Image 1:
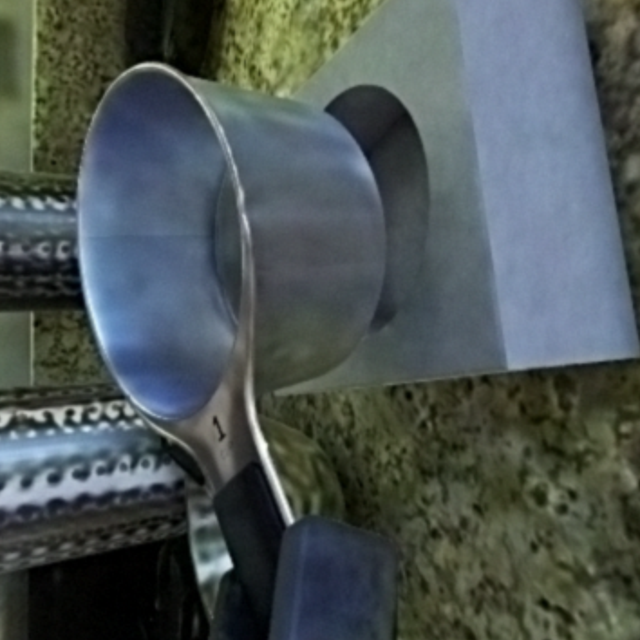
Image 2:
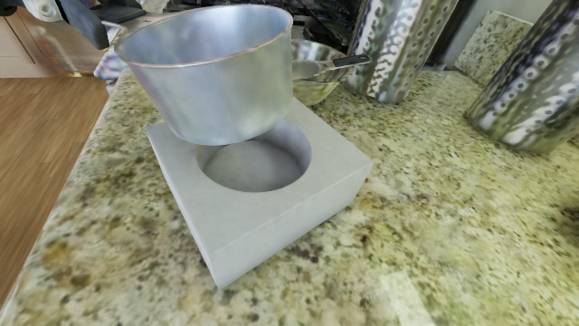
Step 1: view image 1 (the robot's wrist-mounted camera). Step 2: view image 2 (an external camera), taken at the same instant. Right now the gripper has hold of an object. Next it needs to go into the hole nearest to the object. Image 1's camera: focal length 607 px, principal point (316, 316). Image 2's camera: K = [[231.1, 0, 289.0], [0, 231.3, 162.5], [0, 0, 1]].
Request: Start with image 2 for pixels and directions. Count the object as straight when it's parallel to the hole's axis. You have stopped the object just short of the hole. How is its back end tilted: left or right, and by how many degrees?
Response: Left, 12°

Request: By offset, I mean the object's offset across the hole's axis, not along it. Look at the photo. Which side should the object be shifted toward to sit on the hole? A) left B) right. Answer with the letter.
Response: B

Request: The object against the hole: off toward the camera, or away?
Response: away

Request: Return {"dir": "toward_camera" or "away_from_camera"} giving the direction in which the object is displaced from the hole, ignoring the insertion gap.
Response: {"dir": "away_from_camera"}
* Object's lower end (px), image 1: (288, 245)
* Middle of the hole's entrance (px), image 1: (346, 216)
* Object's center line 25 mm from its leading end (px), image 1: (216, 248)
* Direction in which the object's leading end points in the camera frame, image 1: [0.74, -0.11, 0.66]
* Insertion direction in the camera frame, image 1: [0.86, -0.02, 0.50]
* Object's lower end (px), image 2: (232, 105)
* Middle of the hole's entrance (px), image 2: (255, 146)
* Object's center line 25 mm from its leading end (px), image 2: (220, 68)
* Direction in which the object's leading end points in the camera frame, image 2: [0.09, 0.68, 0.72]
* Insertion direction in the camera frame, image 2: [-0.13, 0.69, 0.71]
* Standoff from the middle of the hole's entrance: 28.7 mm
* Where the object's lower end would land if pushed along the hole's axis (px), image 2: (234, 139)
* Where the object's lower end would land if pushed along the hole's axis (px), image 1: (368, 248)

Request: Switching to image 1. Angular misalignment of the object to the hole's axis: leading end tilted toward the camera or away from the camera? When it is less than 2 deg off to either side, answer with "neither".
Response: Away

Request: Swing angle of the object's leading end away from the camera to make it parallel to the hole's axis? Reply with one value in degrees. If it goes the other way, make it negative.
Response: -12
